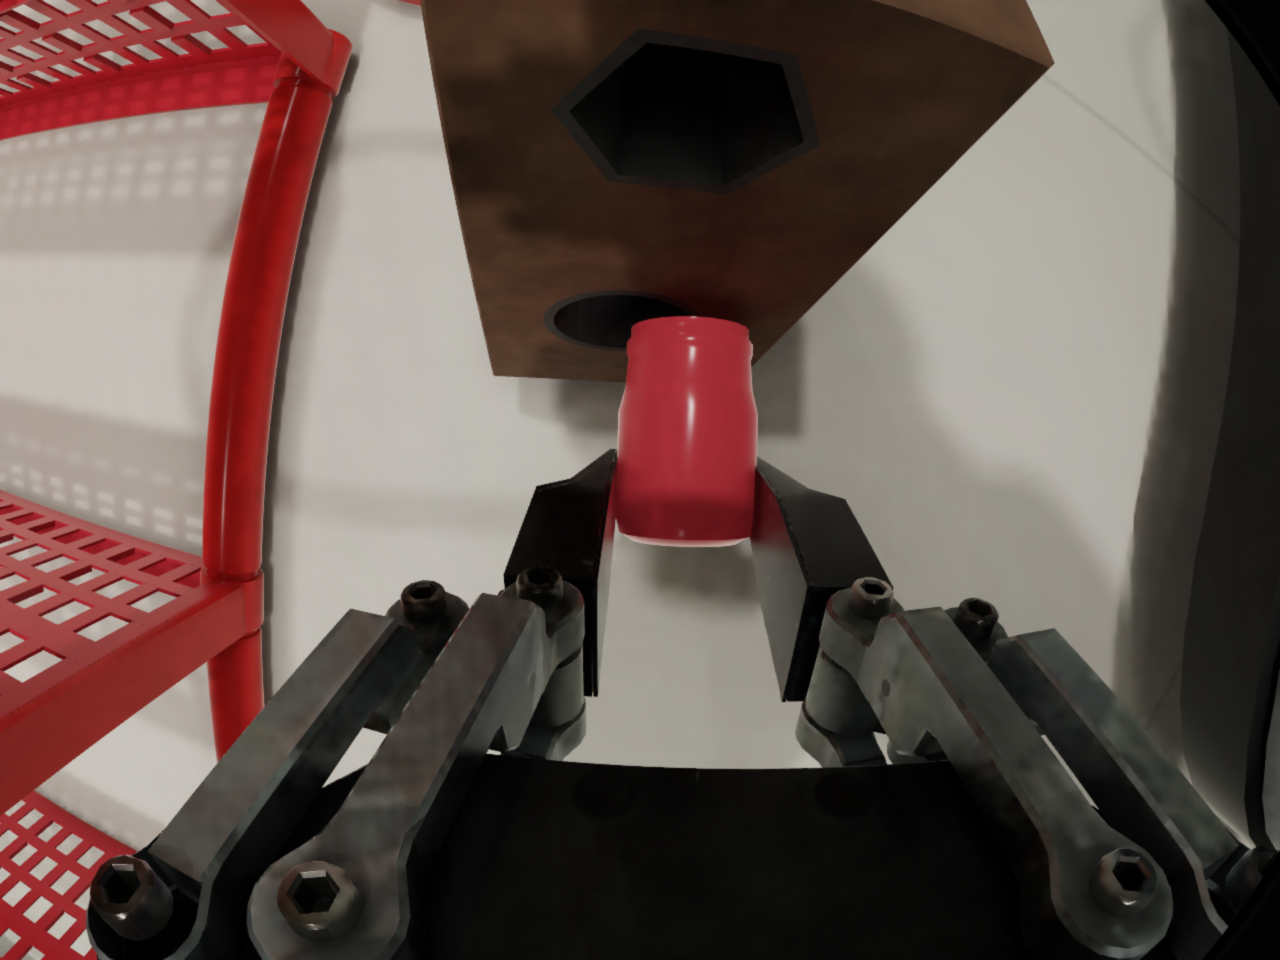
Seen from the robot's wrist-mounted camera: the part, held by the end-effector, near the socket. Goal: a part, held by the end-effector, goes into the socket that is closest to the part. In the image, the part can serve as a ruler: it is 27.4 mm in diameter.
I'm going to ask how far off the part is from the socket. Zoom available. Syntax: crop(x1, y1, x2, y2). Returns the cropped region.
crop(470, 70, 1010, 610)
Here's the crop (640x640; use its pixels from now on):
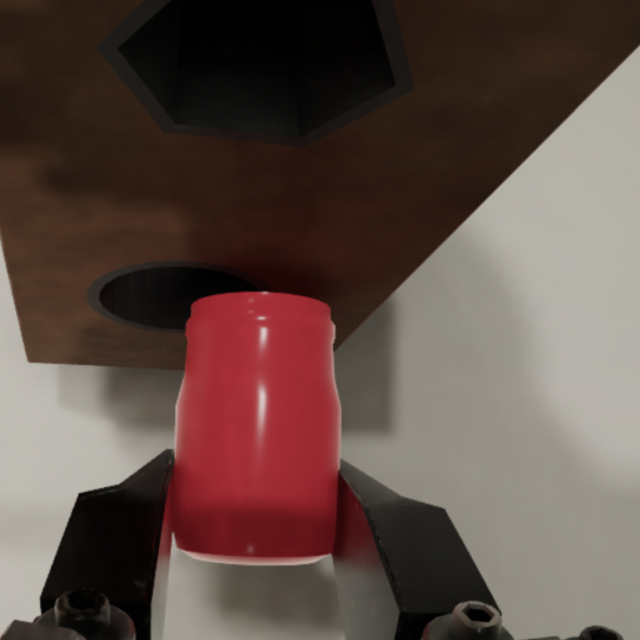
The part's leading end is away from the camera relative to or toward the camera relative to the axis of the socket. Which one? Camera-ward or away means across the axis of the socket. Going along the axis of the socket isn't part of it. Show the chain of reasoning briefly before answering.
Leading end at (261, 308), socket at (180, 300)
Gap along the axis ≈ 3.3 mm
Pushed straight in, it lands at (260, 291)
Its miss has a component of 11.1 px toward the camera
Scale that way ≈ 2.23 px/mm
Offset = 11.1 / 2.23 = 5.0 mm
Final answer: Toward
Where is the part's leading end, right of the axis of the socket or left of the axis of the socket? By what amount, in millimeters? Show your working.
Leading end at (261, 308), socket at (180, 300)
Gap along the axis ≈ 3.3 mm
Pushed straight in, it lands at (260, 291)
Its miss has a component of 79.9 px right
Scale that way ≈ 5.77 px/mm
Offset = 79.9 / 5.77 = 13.8 mm
Final answer: Right, 13.8 mm
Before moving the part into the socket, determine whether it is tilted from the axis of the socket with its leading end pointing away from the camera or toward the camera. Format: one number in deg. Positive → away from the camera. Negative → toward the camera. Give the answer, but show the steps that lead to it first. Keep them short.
If it were straight, the part would be seen about 68° from end-on
It's seen about 77° from end-on
Its tail end leans 77 - 68 = 9° away from the camera, so its leading end points toward the camera
Final answer: -9
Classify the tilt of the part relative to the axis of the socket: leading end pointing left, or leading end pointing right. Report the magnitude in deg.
Right, 1 degree
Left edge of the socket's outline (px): (99, 301)
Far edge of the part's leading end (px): (257, 322)
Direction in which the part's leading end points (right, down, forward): [0.03, -1.00, -0.01]
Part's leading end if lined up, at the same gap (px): (180, 318)
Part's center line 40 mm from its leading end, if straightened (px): (260, 546)
